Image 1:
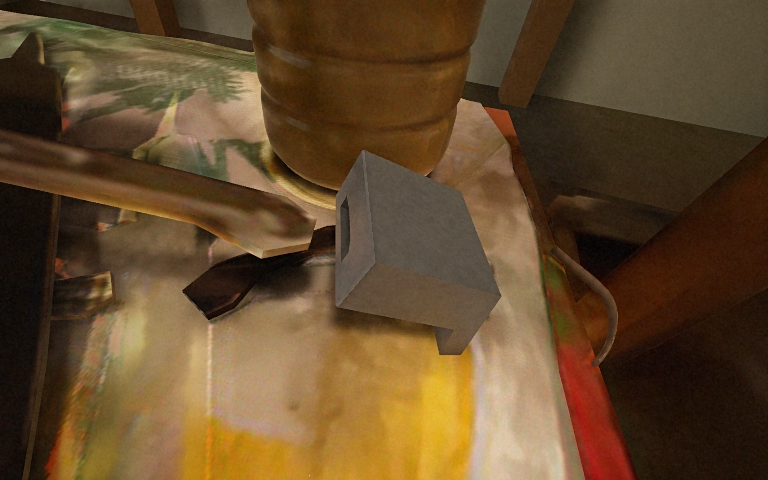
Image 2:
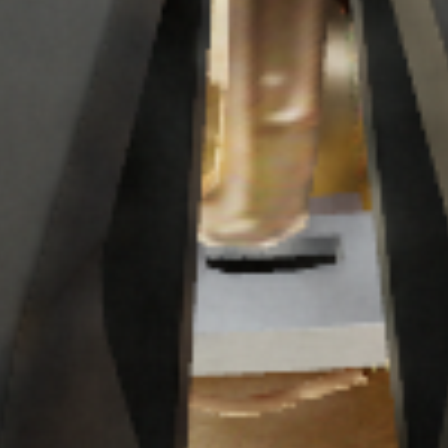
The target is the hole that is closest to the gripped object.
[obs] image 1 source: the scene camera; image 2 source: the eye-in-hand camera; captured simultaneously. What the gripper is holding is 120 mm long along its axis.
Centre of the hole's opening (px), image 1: (345,225)
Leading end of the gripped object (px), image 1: (315,232)
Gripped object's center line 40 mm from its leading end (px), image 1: (99,187)
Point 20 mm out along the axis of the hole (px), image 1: (262,200)
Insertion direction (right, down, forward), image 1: [0.86, 0.27, 0.43]
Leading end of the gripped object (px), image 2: (240,240)
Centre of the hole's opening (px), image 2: (274,255)
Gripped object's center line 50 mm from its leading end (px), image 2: (245,83)
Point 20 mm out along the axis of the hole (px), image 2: (281,217)
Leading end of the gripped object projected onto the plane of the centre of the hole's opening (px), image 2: (239,254)
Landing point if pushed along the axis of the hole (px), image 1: (344,241)

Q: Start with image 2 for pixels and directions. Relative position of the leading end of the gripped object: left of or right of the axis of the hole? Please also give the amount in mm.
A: Left, 4.8 mm

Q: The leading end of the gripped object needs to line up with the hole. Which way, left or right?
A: Right

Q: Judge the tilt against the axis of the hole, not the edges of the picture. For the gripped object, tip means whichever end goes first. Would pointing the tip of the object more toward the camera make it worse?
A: Yes

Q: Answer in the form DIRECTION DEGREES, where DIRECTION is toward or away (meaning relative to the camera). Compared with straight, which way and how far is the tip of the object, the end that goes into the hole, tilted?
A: toward 5

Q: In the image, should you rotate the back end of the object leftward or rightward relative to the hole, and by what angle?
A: Rightward, 2°

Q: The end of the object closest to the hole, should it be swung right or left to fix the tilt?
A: It should be swung left.
